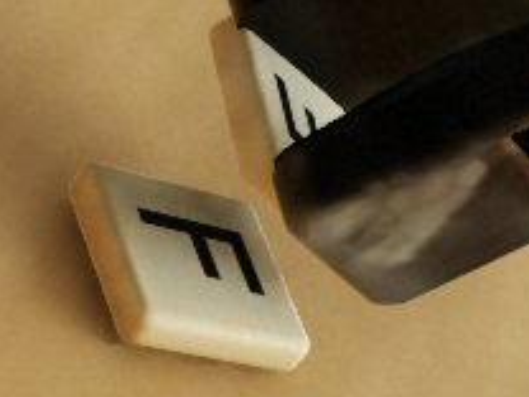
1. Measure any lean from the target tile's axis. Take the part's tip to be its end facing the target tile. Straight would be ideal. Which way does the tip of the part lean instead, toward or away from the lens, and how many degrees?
Toward the lens, 9°

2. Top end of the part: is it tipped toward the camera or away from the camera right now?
away

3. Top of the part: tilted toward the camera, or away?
Away

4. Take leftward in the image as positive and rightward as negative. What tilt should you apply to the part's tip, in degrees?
-20°

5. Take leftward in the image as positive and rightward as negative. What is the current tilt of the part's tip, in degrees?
20°

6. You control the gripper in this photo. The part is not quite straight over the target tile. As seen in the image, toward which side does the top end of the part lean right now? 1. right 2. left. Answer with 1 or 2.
1

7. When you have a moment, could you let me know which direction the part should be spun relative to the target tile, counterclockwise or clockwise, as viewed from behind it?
Counterclockwise

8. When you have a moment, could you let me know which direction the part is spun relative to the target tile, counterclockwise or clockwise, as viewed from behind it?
Clockwise

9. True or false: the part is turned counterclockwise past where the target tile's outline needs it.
False

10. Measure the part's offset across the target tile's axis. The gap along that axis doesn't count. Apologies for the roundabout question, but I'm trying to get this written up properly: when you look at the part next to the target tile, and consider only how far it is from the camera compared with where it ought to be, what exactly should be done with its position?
Move it closer to the camera
